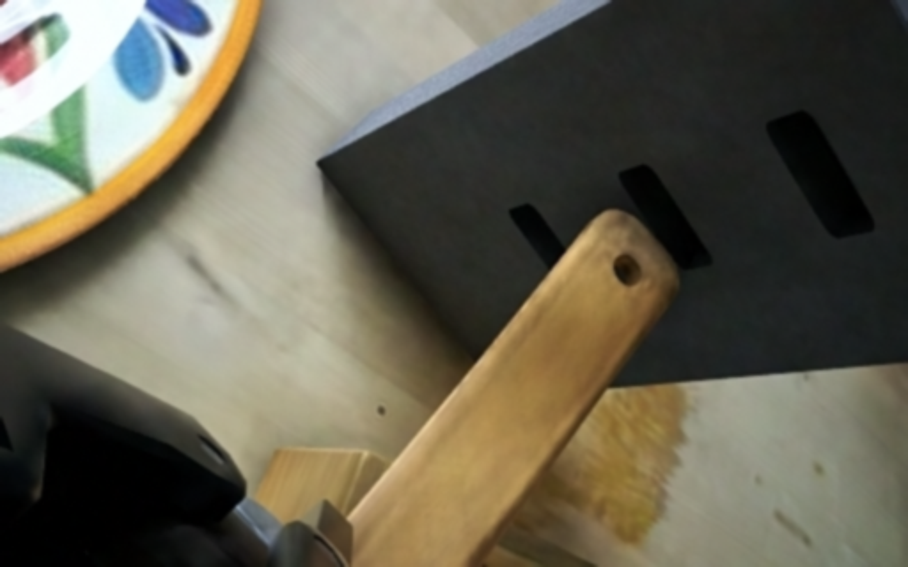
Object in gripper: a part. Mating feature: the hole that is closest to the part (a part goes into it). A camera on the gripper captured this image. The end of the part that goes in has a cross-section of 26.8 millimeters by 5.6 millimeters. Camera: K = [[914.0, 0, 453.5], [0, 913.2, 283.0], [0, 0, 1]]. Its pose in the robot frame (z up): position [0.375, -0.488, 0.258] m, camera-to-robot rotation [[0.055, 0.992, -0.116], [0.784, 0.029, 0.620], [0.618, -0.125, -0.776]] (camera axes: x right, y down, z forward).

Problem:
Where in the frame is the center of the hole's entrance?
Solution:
[665, 219]

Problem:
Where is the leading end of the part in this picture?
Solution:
[646, 241]

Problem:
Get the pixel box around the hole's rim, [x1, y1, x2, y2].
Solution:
[614, 162, 716, 271]

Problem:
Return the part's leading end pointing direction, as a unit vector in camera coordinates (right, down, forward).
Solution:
[0.55, -0.55, 0.63]

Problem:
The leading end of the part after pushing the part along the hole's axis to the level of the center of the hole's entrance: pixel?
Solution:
[662, 218]

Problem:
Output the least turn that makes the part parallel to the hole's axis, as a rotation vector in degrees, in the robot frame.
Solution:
[3, 3, 6]

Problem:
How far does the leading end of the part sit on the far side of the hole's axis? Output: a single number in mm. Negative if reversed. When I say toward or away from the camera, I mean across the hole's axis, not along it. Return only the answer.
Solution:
0

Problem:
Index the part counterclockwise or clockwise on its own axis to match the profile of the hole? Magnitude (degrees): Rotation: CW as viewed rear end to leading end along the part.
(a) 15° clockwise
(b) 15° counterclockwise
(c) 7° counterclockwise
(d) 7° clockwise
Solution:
a

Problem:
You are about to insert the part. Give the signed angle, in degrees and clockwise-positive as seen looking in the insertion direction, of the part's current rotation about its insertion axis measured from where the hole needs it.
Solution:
-15°

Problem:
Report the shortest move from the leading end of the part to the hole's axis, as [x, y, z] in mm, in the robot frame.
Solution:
[0.3, 0.2, 0.7]

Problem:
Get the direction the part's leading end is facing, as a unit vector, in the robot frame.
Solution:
[-0.59, 0.80, -0.08]

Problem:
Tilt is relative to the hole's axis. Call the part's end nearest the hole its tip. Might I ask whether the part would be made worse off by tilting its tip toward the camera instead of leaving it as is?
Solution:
No
